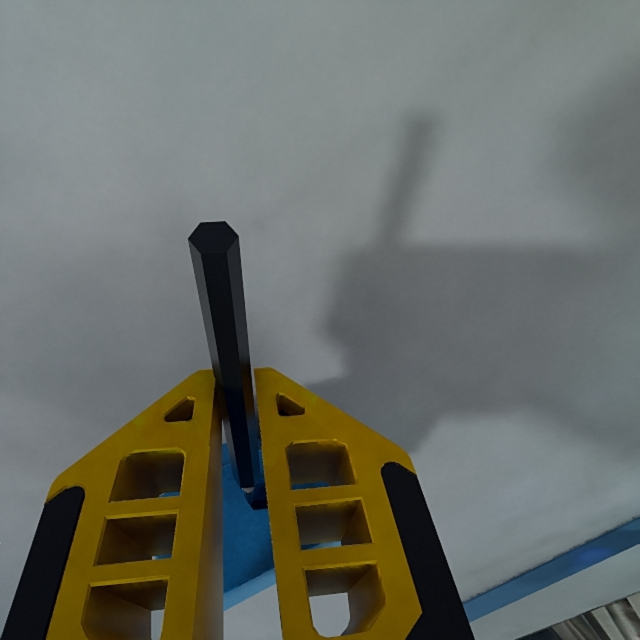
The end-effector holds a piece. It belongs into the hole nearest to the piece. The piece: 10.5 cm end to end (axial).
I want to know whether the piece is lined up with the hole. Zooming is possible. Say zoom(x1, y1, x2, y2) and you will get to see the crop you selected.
zoom(200, 440, 300, 540)
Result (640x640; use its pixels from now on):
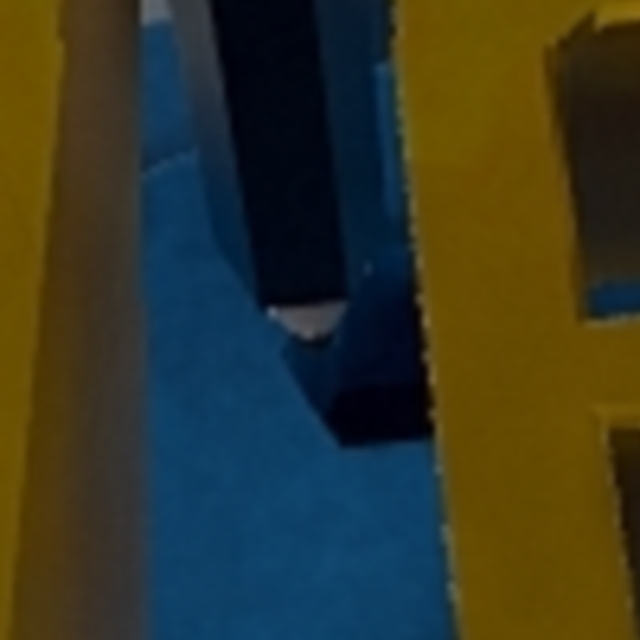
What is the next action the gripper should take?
Swing the piece's rear end 2° right and 7° toward the bottom of the picture, pivoting on its leading end. Shift the piece 3.3 mm right. Then push it straight in.
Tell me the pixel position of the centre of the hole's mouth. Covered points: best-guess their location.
(391, 343)
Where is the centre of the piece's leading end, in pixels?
(317, 343)
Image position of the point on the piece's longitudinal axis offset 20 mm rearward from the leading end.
(292, 168)
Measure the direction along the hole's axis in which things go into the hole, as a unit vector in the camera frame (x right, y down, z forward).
[-0.08, 0.50, 0.86]
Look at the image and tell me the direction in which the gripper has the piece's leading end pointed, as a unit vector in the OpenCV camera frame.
[-0.05, 0.60, 0.80]
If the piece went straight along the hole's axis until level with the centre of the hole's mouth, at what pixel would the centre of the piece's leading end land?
(317, 352)
